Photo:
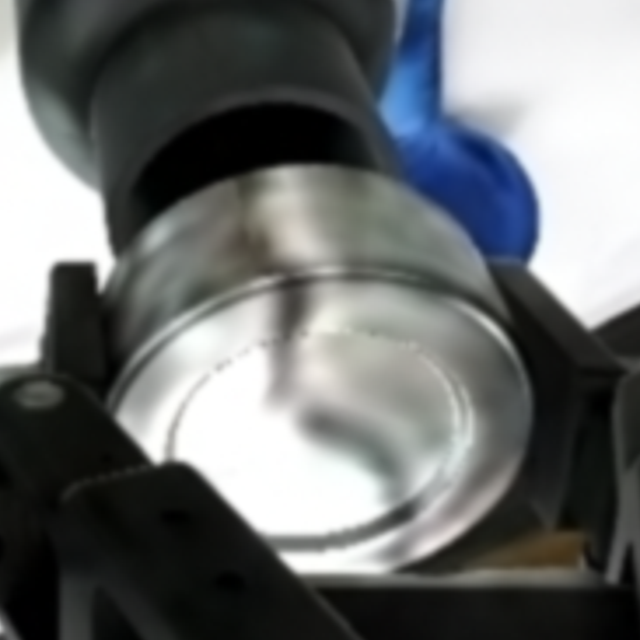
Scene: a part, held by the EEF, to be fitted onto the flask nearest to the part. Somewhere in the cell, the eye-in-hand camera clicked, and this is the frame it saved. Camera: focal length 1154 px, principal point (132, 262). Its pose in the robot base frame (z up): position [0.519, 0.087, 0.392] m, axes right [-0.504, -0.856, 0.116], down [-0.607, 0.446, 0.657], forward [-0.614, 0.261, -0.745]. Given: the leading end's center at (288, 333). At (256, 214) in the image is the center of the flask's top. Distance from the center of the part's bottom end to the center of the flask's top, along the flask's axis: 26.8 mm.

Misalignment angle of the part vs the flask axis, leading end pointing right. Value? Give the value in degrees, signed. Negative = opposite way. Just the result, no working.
+2
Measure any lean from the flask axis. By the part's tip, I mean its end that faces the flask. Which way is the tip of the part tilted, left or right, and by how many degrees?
Right, 2 degrees
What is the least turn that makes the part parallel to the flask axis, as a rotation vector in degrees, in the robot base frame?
[0, -7, 0]
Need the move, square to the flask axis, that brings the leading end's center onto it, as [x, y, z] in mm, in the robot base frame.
[-0.4, -0.6, 0.0]
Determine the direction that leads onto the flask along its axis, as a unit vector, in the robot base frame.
[0.00, 0.00, -1.00]
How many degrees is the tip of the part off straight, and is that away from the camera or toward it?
7°, away from the camera
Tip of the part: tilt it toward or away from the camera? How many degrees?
Toward, 7°
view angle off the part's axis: 40°
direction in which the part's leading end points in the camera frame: [-0.05, -0.58, 0.81]
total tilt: 7°
